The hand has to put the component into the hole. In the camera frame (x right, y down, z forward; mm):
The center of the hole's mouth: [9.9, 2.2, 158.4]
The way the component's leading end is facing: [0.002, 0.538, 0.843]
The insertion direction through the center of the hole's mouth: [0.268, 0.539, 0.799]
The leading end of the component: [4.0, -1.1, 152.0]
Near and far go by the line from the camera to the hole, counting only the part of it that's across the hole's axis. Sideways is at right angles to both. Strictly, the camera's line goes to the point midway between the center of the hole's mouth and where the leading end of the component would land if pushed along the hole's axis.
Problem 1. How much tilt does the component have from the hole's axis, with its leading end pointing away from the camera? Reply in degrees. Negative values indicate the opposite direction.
6

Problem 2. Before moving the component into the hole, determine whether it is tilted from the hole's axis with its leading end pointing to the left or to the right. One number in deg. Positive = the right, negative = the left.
-14

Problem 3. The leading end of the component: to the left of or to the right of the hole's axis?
Left
